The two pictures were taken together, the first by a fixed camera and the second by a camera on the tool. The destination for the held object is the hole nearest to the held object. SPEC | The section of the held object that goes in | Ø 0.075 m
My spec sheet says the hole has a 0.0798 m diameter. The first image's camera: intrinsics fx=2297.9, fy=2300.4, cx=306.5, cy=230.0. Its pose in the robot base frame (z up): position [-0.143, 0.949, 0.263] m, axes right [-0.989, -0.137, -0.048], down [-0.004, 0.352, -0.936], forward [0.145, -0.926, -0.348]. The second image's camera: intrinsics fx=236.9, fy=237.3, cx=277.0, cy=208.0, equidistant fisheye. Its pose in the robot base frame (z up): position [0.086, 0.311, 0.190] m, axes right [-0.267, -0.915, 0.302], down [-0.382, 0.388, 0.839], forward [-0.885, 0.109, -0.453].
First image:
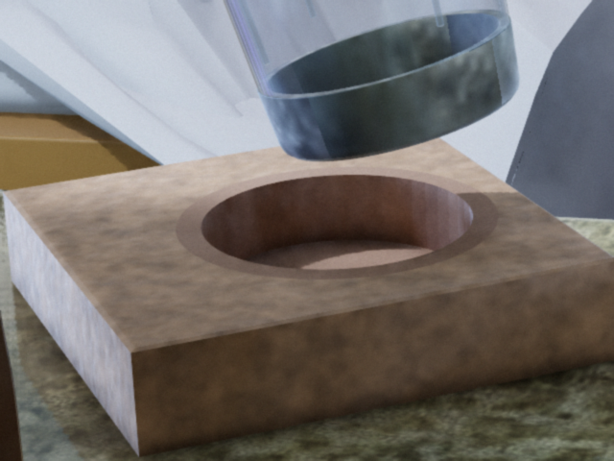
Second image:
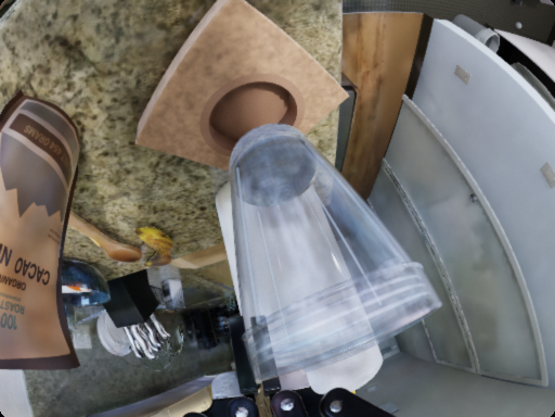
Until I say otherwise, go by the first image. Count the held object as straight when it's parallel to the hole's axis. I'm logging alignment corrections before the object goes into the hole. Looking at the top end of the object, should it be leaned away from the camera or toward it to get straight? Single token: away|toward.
toward

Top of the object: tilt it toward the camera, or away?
Toward

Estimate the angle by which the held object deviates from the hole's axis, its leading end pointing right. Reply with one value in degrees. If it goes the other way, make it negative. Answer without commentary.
13

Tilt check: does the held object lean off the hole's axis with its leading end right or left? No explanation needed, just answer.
Right

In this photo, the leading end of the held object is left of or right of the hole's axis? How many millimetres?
Right, 20.1 mm

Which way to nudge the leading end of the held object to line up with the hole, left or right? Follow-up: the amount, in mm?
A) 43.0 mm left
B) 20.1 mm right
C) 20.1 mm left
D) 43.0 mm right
C

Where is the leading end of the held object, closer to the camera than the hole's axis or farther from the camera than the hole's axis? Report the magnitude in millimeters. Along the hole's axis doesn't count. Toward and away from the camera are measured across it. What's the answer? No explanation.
Closer, 3.3 mm
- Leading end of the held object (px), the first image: (402, 120)
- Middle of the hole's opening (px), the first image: (336, 219)
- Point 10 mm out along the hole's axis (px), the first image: (335, 187)
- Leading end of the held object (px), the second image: (270, 159)
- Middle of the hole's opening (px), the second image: (254, 121)
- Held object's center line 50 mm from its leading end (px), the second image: (287, 198)
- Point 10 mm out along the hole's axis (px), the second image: (257, 128)
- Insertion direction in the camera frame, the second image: [-0.30, -0.84, 0.45]
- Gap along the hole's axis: 30.6 mm
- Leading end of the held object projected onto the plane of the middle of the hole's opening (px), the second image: (260, 135)
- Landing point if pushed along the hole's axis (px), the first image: (405, 220)
